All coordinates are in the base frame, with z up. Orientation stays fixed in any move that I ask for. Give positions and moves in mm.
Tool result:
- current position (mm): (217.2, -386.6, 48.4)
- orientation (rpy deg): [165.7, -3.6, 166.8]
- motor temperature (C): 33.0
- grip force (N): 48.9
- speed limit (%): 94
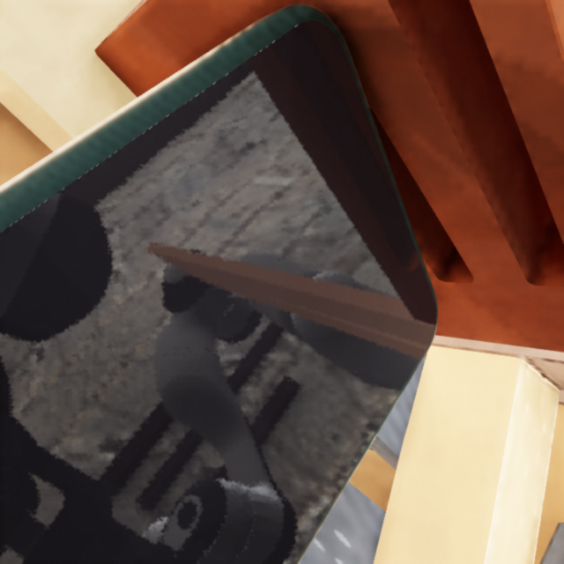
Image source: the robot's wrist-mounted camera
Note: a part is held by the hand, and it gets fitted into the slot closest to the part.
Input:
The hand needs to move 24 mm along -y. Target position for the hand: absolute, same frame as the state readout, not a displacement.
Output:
(217.2, -410.6, 48.4)
